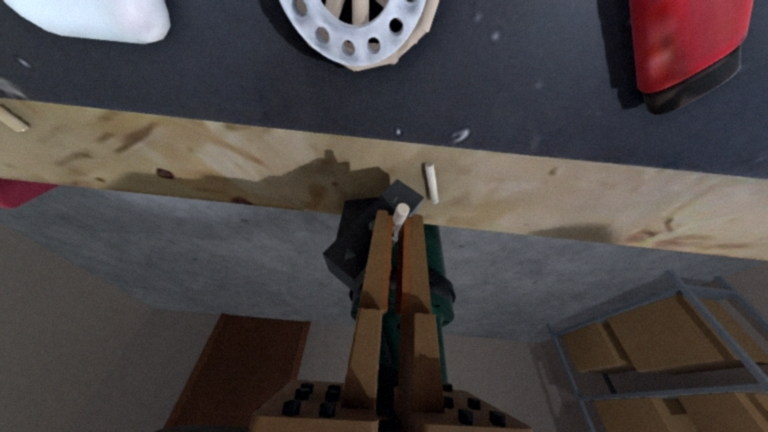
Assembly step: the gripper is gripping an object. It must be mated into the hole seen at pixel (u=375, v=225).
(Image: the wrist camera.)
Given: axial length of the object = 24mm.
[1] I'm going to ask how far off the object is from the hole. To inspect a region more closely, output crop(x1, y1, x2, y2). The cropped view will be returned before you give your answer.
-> crop(330, 190, 430, 290)
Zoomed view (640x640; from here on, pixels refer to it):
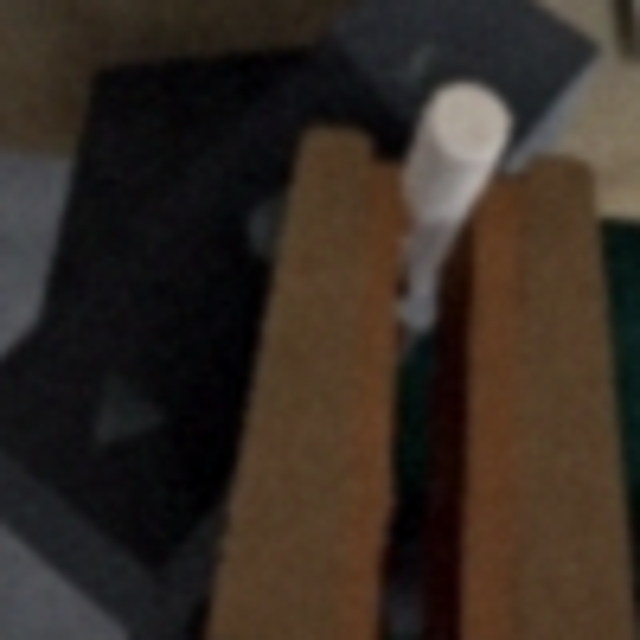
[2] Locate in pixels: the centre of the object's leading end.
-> (405, 266)
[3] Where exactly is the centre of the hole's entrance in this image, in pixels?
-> (291, 230)
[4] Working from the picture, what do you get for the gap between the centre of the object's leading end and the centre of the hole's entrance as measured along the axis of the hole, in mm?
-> 0.7 mm
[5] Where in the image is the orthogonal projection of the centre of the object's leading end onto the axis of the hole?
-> (292, 225)
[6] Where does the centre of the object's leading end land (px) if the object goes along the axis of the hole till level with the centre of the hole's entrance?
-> (403, 271)
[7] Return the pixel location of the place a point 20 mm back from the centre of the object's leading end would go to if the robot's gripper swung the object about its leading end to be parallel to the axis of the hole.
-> (455, 121)
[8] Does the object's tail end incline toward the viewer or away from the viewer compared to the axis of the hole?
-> Toward
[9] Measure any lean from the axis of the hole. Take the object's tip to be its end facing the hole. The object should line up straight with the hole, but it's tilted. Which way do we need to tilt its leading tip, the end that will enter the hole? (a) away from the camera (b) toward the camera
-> b
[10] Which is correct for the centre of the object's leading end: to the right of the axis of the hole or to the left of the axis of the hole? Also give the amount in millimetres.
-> Right, 8.4 mm
